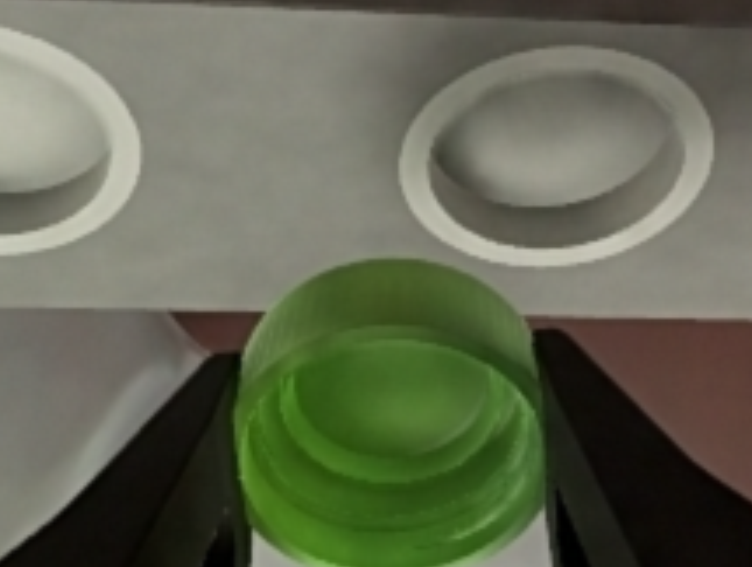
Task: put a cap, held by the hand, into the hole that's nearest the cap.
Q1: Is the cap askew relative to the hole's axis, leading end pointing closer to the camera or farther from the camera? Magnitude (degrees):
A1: Farther, 15 degrees
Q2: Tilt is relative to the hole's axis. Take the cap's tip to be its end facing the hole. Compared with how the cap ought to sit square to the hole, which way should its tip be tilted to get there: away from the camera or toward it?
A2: Toward it
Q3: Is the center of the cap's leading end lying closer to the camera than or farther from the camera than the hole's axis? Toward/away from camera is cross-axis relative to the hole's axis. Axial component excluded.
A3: Closer
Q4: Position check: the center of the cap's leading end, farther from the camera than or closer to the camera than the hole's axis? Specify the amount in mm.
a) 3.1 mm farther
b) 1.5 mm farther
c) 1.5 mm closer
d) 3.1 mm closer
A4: d
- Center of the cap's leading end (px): [392, 371]
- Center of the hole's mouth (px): [556, 164]
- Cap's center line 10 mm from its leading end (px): [393, 441]
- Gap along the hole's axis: 29.5 mm
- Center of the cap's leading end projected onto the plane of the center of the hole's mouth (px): [383, 167]
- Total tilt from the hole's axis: 15 degrees
